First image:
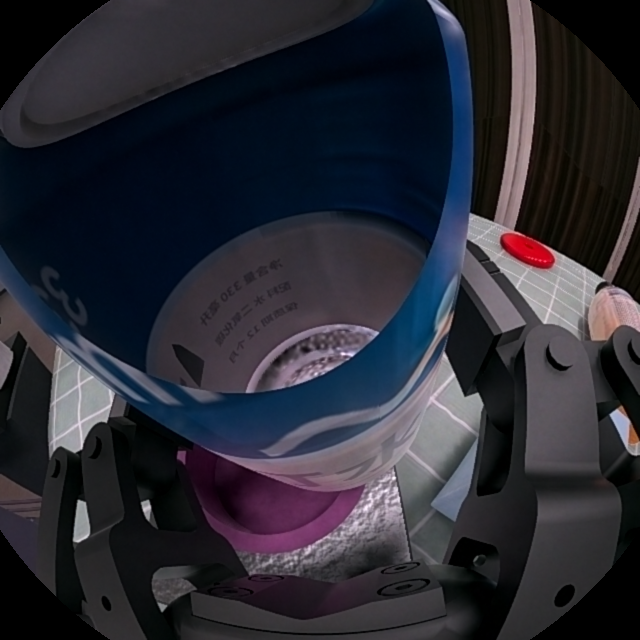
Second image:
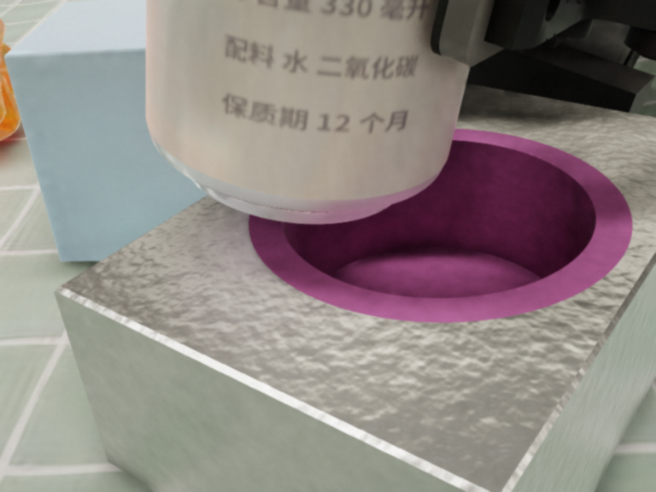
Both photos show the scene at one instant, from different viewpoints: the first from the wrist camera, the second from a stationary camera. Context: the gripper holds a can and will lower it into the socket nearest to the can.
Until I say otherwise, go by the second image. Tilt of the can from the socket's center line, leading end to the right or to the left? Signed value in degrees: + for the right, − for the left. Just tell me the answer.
-11
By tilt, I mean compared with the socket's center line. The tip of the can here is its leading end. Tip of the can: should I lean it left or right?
Right.
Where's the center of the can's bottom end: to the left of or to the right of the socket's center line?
left
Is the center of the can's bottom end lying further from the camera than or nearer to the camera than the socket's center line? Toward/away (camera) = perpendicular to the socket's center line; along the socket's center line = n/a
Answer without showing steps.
further
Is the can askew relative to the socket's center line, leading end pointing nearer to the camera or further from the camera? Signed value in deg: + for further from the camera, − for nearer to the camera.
1
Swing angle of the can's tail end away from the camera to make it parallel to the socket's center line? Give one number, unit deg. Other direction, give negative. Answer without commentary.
1
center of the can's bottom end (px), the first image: [333, 408]
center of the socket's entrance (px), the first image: [263, 449]
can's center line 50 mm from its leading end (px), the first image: [294, 323]
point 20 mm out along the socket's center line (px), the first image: [248, 428]
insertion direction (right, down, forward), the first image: [0.05, 0.75, 0.66]
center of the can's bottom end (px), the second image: [295, 165]
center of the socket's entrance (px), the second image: [434, 205]
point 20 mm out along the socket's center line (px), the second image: [435, 121]
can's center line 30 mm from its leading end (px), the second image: [311, 33]
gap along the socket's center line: 8.4 mm
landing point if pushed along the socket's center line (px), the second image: [298, 198]
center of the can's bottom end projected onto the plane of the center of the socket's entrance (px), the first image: [333, 418]
